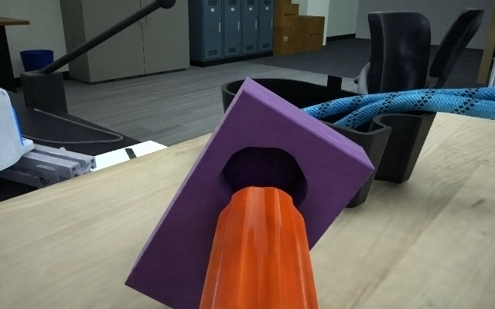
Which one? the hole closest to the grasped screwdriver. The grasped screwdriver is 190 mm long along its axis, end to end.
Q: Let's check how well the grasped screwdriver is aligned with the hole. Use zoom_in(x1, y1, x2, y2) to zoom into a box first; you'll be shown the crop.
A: zoom_in(150, 69, 390, 309)
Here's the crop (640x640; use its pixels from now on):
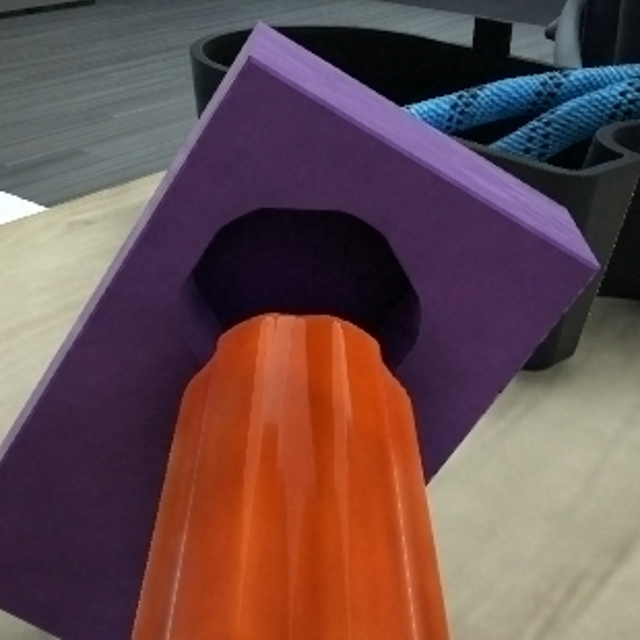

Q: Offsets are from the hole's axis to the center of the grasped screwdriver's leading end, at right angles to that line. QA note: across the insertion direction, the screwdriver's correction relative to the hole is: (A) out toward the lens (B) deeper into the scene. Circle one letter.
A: A

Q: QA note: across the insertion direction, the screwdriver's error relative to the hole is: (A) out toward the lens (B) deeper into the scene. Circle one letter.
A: B
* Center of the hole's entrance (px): (298, 316)
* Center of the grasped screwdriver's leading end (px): (296, 396)
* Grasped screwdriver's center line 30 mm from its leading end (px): (293, 536)
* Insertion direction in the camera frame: [0.05, -0.36, 0.93]
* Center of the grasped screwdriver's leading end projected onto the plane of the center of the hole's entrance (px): (297, 372)
